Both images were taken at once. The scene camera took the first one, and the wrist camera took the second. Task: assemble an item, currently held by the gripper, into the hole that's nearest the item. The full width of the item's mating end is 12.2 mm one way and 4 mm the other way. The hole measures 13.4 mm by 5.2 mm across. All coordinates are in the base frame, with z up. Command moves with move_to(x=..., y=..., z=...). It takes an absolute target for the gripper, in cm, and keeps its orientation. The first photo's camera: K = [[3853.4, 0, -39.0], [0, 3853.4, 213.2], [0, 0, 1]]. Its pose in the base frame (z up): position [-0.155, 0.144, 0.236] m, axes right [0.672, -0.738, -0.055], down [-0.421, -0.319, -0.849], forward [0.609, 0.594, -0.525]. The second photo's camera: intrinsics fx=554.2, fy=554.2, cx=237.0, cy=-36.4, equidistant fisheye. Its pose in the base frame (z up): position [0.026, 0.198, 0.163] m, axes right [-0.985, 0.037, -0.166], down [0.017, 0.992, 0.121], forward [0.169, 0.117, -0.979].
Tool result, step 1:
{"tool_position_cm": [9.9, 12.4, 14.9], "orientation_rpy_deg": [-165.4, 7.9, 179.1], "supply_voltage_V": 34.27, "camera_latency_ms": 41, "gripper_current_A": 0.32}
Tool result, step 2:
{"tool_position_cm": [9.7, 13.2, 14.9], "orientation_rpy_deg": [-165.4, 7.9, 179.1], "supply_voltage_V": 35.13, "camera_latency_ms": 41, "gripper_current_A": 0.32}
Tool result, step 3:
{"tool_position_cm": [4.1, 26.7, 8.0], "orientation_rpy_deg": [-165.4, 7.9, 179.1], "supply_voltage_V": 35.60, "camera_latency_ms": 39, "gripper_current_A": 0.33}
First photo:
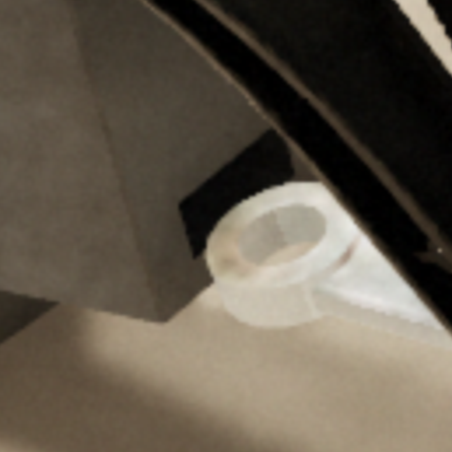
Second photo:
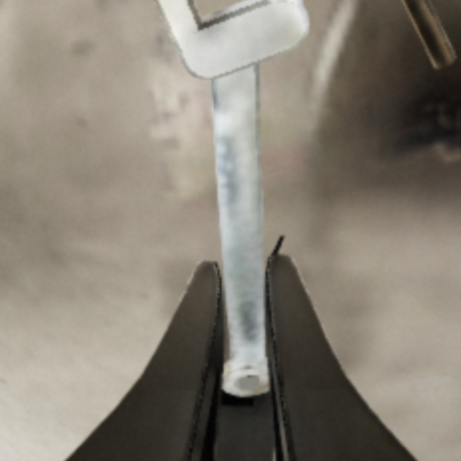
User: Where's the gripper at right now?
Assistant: [4.1, 26.7, 8.0]
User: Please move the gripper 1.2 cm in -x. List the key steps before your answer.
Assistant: Now at [4.1, 26.7, 8.0]
Move by [-1.2, 0.0, 0.0]
x: 4.1 - 1.2 = 2.9
y: 26.7 + 0.0 = 26.7
z: 8.0 + 0.0 = 8.0
=> move_to(x=2.9, y=26.7, z=8.0)
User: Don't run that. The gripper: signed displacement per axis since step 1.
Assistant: [-5.8, 14.3, -6.9]
